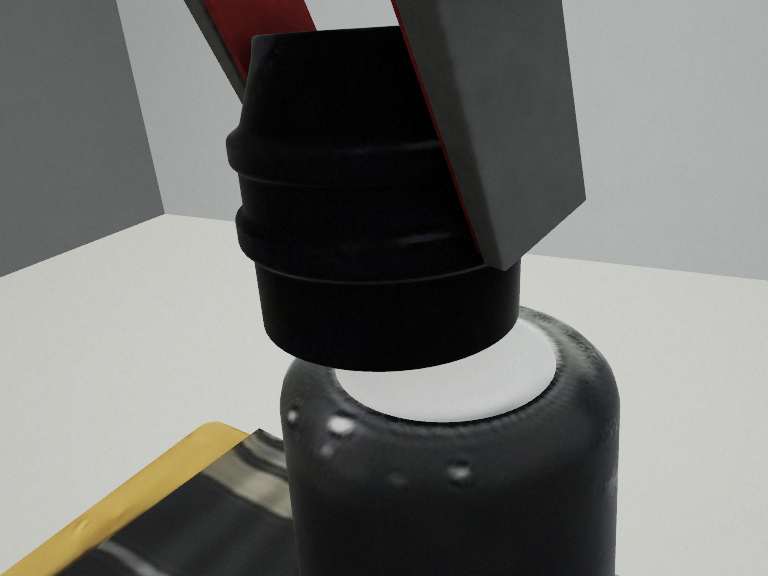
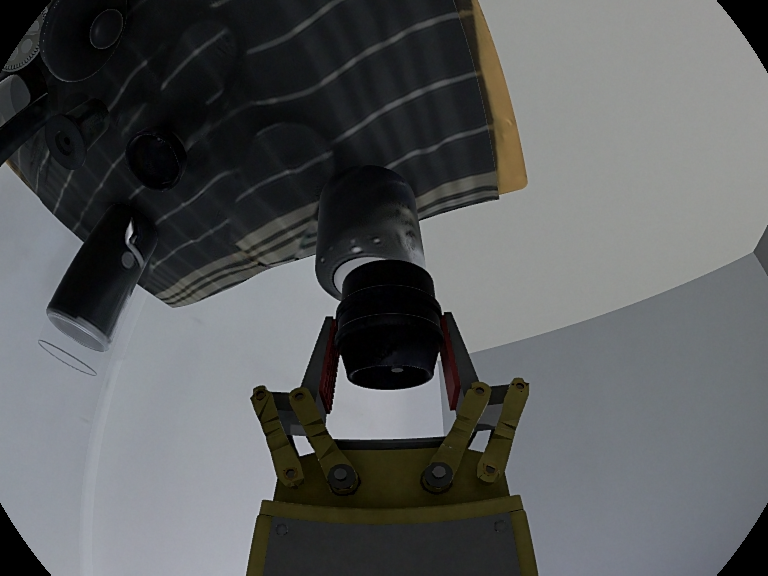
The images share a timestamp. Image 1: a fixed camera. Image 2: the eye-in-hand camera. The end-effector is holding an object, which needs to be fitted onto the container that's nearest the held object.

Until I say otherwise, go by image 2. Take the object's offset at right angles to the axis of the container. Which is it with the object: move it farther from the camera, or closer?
Move it farther from the camera, 6 mm.
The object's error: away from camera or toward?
Toward the camera.
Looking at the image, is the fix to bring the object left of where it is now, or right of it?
The fix is to bring it left.
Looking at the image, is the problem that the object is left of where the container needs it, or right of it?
It's right of it.
